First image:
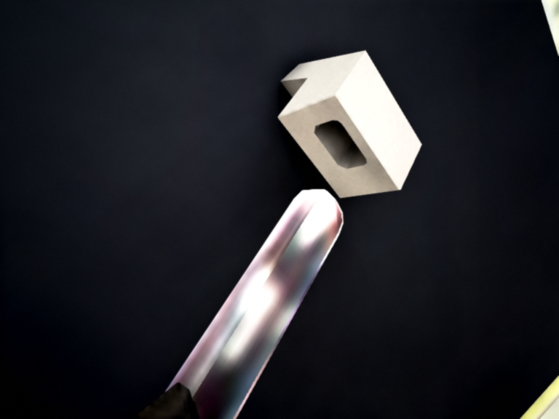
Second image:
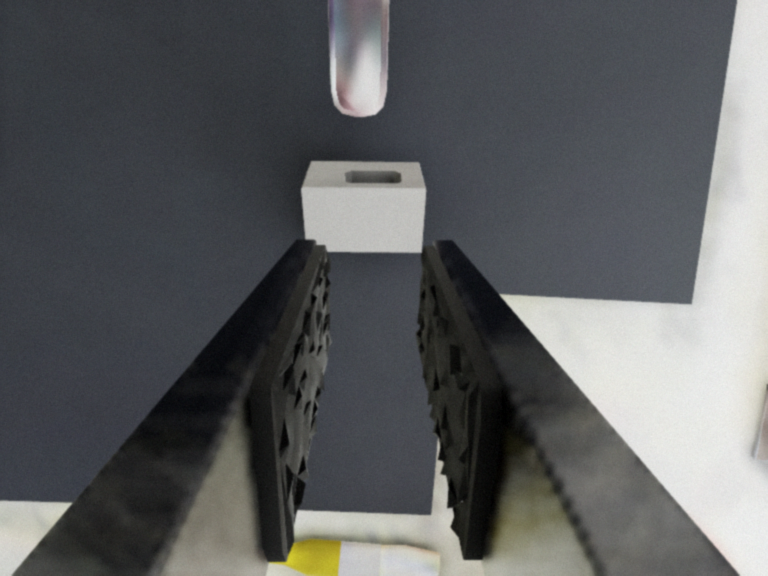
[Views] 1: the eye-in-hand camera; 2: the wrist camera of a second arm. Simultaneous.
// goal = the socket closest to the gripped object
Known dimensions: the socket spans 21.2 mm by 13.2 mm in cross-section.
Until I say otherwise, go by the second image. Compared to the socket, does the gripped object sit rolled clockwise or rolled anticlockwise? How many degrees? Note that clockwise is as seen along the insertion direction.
3° clockwise
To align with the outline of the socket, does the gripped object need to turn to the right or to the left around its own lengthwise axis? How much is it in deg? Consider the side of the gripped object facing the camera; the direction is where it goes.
3° right
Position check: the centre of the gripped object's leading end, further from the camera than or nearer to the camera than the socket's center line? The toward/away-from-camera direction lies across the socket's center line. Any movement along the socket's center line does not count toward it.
nearer
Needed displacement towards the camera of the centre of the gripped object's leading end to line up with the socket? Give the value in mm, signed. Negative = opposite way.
-3
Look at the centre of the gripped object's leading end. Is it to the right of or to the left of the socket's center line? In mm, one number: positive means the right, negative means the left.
-5
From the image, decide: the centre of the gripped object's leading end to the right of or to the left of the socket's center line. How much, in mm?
5 mm left
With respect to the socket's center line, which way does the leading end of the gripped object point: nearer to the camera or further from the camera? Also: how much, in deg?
1° nearer
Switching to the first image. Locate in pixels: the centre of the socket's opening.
[339, 145]
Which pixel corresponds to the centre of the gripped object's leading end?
[327, 199]
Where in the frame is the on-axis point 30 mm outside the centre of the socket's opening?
[302, 206]
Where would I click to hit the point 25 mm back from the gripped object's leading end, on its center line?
[290, 259]
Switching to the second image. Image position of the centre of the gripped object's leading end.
[359, 115]
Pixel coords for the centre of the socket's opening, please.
[372, 176]
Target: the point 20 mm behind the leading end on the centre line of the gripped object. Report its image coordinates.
[359, 48]
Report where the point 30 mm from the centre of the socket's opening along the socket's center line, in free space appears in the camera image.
[373, 90]
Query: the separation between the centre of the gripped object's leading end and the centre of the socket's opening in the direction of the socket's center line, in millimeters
23
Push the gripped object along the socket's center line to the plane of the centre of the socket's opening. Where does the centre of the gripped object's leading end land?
[360, 179]
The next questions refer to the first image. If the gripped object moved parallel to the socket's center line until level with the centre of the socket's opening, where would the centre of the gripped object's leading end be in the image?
[353, 153]
